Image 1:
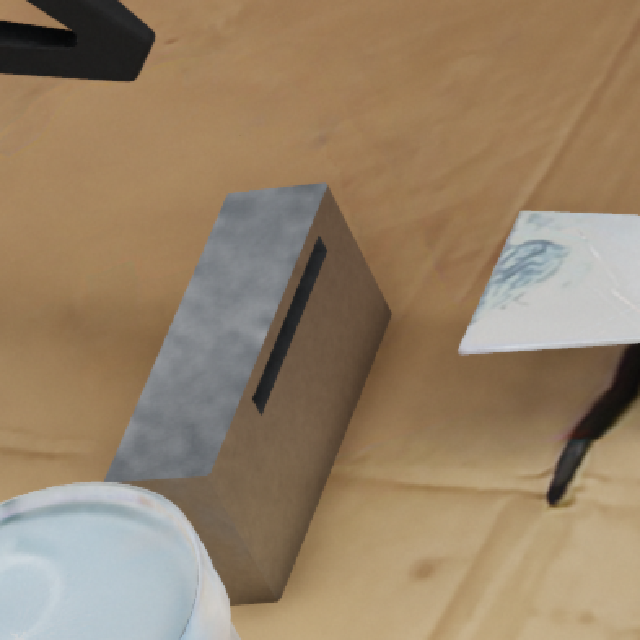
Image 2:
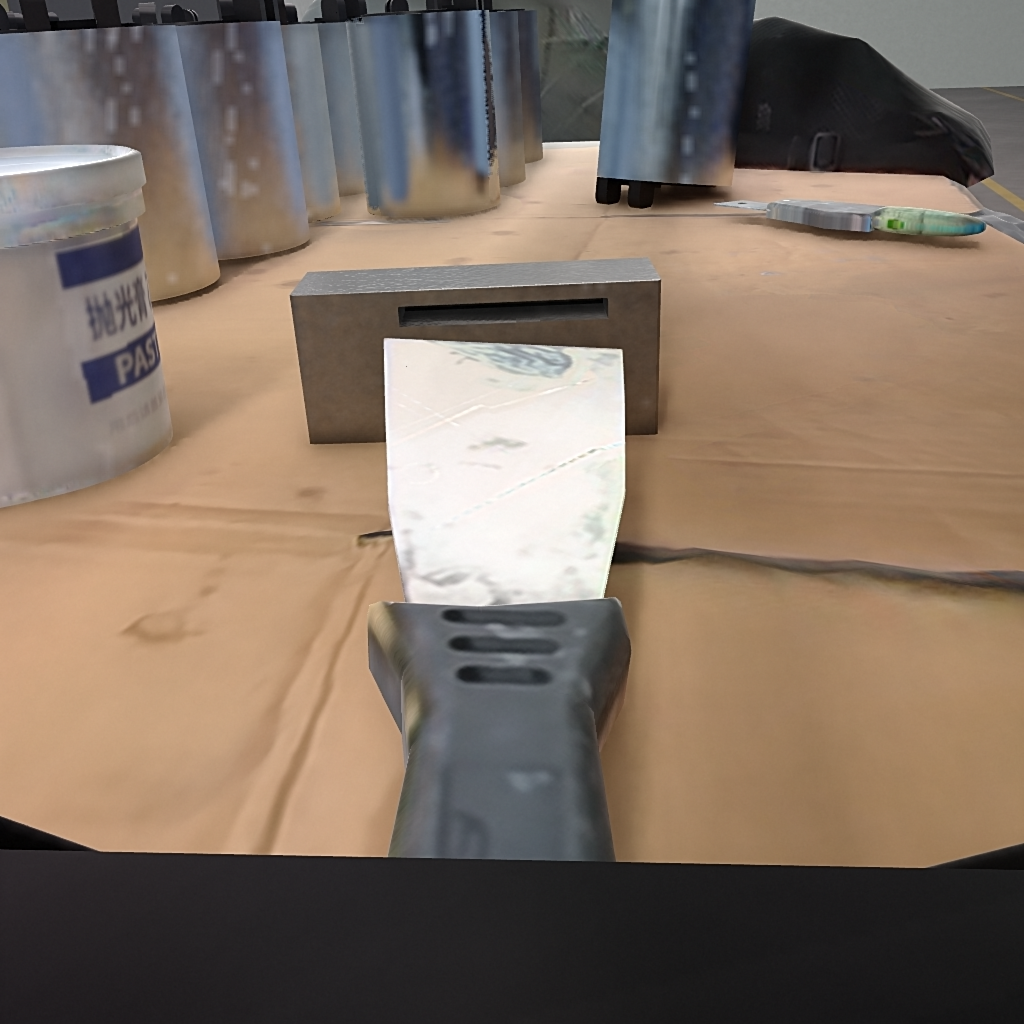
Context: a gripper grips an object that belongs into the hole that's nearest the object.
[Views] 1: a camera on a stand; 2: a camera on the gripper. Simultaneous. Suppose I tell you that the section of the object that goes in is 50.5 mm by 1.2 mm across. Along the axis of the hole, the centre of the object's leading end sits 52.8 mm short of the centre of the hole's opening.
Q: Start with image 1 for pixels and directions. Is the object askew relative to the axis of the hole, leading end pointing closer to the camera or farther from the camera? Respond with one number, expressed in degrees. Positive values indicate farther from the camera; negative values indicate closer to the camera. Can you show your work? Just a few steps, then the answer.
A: Leading end at (489, 281)
30 mm back along its center line: (618, 281)
If it were straight, that would be at (614, 269)
The difference has a component of 3.6 px farther from the camera
At about 1.75 px/mm, that's 3.6 / 1.75 = 2.1 mm
Its rear end leans asin(2.1 / 30) = 4° that way, so its leading end points closer to the camera
Final answer: -4

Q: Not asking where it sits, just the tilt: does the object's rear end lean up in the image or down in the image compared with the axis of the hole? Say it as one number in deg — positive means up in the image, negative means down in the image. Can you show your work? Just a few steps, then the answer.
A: Leading end at (489, 281)
30 mm back along its center line: (618, 281)
If it were straight, that would be at (614, 269)
The difference has a component of 12.1 px down in the image
At about 4.55 px/mm, that's 12.1 / 4.55 = 2.7 mm
Its rear end leans asin(2.7 / 30) = 5° that way, so its leading end points up in the image
Final answer: -5

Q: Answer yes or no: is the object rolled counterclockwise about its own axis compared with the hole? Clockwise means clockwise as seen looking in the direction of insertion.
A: no

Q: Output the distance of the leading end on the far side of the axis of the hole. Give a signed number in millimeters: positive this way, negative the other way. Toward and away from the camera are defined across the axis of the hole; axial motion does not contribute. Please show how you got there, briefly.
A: Image 1: leading end at (489, 281), hole at (290, 323)
Image 2: leading end at (503, 345), hole at (503, 312)
Let g be the gap along the axis, d the offset away from image 1's camera, and s the offset downward in image 1
s ≈ -5.4 mm
In image 1 it looks 45.0 mm out along the axis: 0.89 g + 0.46 d = 45.0
In image 2 it looks 0.1 mm across the axis (right is positive): 0.78 d - 0.62 s = 0.1
Solving: g = 52.7 mm, d = -4.2 mm
Final answer: -4.2
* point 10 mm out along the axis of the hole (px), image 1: (329, 320)
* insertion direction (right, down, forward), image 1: [-0.86, 0.07, 0.50]
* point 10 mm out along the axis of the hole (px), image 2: (503, 322)
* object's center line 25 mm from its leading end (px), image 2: (502, 397)
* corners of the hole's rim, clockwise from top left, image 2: (397, 306), (608, 297), (608, 318), (399, 327)
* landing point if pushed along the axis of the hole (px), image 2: (503, 286)
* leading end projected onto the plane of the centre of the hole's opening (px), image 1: (280, 300)
